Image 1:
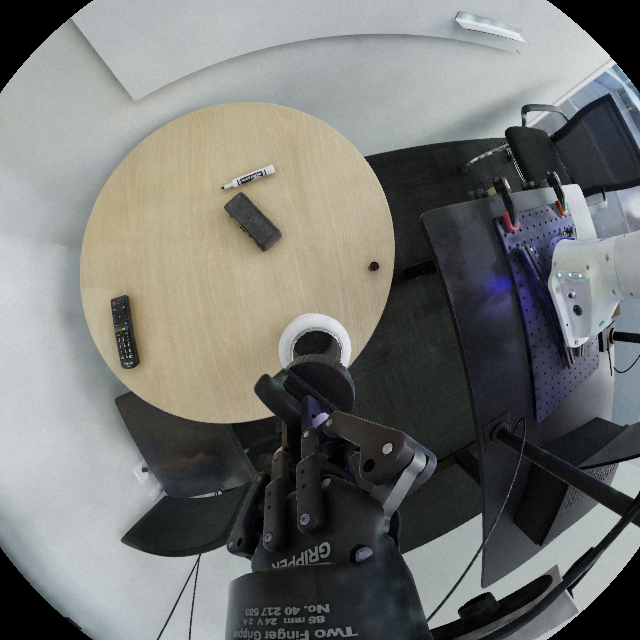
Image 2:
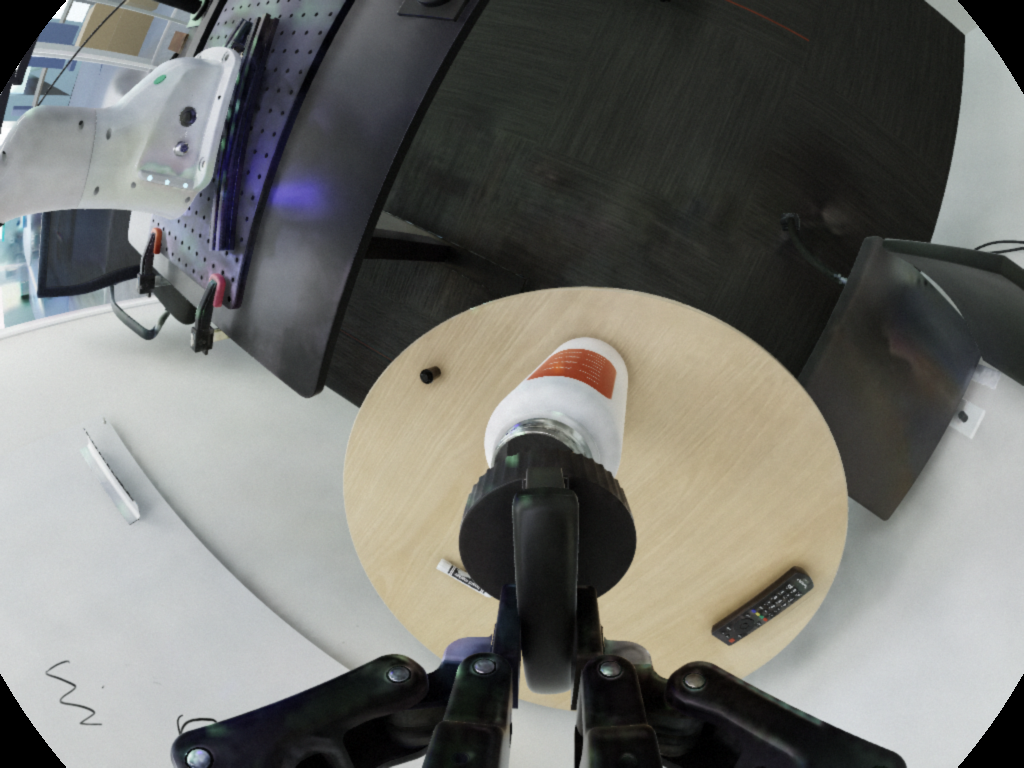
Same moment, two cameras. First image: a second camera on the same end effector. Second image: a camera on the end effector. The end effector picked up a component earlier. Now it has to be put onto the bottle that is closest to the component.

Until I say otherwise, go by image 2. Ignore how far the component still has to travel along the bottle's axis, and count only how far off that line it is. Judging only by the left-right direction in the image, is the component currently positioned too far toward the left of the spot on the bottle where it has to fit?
No
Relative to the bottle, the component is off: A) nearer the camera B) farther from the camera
A
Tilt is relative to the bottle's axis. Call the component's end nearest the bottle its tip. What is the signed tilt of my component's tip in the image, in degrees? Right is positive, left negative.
-13°
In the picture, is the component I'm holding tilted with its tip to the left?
Yes
